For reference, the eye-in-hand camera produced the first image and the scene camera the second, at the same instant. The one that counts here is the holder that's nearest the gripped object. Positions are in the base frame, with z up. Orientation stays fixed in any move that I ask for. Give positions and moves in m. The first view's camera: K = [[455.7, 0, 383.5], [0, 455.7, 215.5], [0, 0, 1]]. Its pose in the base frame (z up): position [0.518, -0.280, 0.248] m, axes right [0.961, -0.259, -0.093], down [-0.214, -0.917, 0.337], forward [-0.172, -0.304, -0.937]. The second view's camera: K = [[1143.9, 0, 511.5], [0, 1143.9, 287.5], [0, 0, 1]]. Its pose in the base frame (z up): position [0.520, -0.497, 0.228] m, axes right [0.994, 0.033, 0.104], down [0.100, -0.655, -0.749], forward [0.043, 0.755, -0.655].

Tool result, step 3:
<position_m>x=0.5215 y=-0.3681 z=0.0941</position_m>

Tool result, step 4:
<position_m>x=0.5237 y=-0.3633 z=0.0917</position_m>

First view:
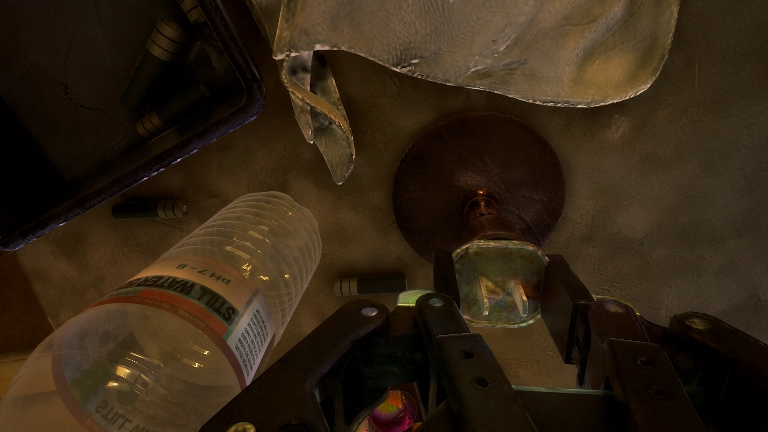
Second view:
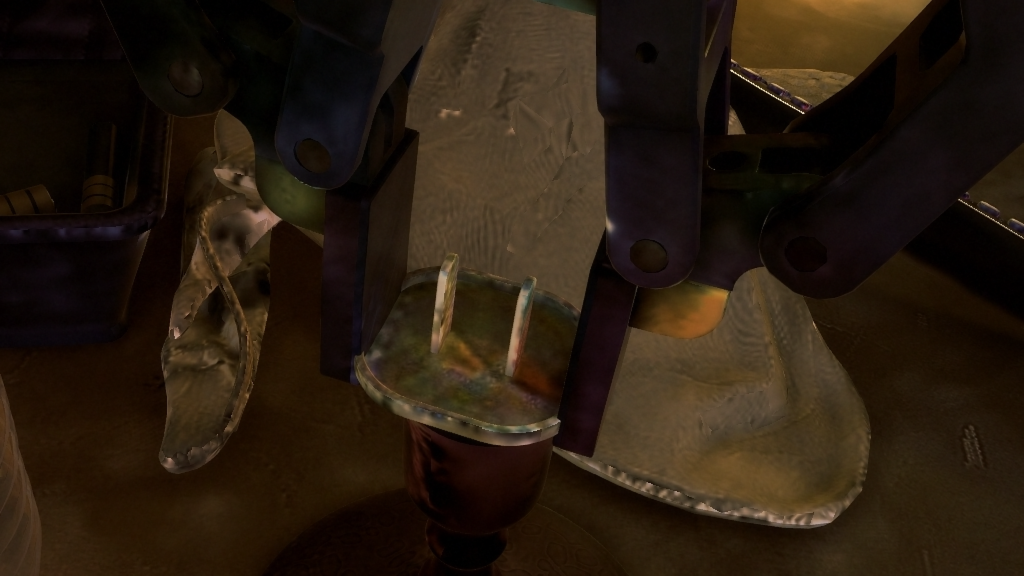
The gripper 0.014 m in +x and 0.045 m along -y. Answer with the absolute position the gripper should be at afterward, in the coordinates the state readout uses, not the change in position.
x=0.5377 y=-0.4083 z=0.0917
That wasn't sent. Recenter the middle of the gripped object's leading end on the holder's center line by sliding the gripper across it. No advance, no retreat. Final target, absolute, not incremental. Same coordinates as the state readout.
x=0.5257 y=-0.3616 z=0.0917
